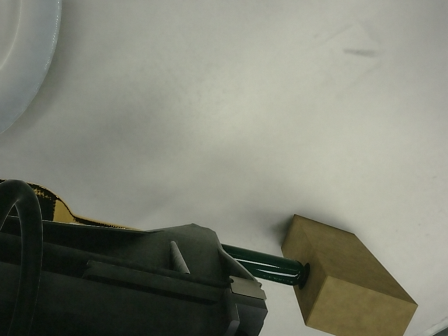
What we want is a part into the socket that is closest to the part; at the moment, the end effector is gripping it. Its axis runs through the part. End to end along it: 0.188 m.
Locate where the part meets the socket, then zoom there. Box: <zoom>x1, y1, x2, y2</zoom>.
<zoom>210, 200, 340, 330</zoom>
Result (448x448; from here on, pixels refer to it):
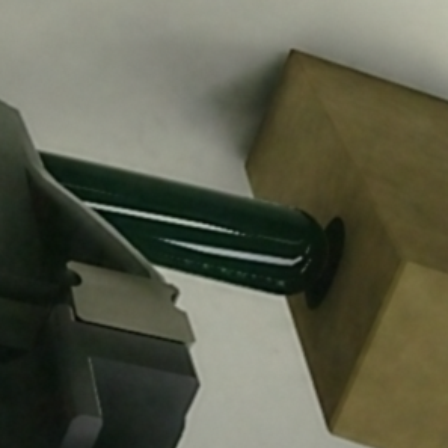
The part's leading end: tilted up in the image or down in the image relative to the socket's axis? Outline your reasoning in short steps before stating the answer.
Leading end at (321, 260)
30 mm back along its center line: (148, 218)
If it were straight, that would be at (144, 202)
The difference has a component of 13.7 px down in the image
At about 6.55 px/mm, that's 13.7 / 6.55 = 2.1 mm
Its rear end leans asin(2.1 / 30) = 4° that way, so its leading end points up in the image
=> Up
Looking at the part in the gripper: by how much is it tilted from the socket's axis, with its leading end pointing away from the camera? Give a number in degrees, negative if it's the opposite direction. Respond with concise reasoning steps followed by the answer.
If it were straight, the part would be seen about 70° from end-on
It's seen about 62° from end-on
Its rear end leans 70 - 62 = 8° closer to the camera, so its leading end points farther from the camera
=> +8
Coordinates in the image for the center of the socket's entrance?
(324, 263)
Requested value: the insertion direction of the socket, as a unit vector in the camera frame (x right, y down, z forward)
[0.95, 0.32, 0.04]
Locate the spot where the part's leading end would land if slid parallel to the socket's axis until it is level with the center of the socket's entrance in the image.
(324, 261)
